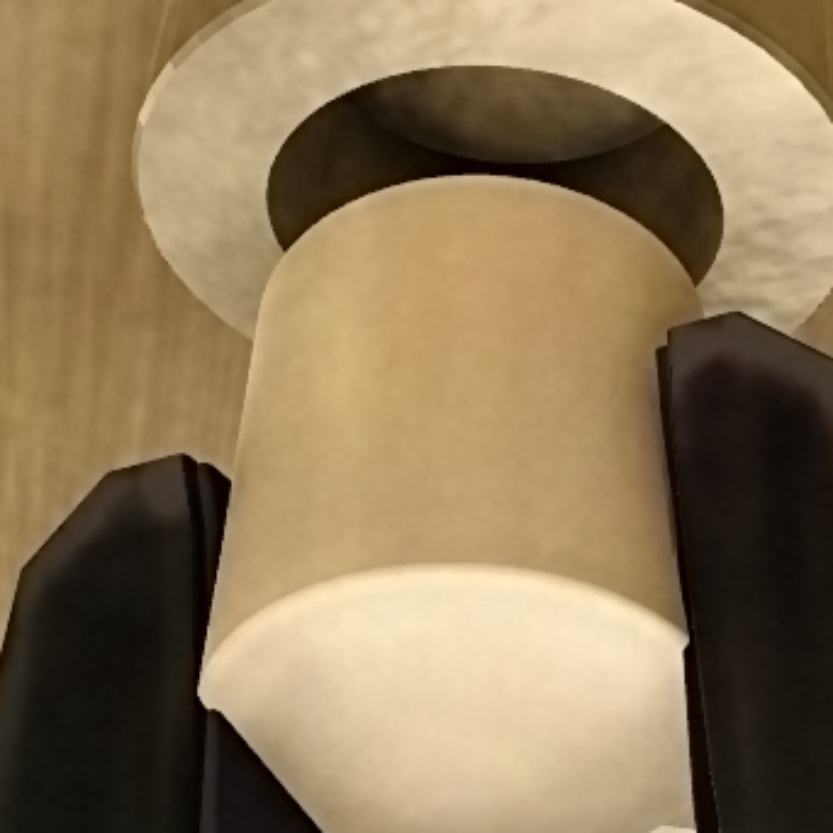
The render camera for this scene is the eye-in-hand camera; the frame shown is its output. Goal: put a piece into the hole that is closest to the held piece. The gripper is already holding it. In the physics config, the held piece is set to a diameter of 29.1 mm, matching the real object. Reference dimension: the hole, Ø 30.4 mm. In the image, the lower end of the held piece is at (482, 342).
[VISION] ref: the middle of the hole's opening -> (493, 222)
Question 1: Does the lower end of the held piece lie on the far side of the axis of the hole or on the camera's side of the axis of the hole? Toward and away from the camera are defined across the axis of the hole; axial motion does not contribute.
far side
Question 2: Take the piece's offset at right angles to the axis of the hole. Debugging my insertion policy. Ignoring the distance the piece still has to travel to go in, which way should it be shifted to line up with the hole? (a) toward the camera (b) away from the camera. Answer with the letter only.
a
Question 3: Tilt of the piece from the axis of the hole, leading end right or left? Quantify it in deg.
2° left
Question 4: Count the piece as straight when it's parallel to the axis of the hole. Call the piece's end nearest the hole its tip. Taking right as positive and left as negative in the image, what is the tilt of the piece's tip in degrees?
-2°
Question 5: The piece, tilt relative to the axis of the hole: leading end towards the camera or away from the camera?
away
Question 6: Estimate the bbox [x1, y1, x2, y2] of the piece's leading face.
[258, 173, 706, 485]
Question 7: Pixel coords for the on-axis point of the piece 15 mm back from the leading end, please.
(474, 522)
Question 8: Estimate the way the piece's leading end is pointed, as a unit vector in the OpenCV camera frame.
[0.03, -0.71, 0.71]
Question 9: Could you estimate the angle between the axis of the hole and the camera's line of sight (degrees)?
52
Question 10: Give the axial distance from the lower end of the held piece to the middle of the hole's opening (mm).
8.3
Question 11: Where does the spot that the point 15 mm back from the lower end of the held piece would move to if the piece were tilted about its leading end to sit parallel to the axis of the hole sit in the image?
(464, 545)
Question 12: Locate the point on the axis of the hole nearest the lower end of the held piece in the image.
(485, 323)
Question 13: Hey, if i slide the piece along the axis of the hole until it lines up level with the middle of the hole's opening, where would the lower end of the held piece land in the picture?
(490, 241)
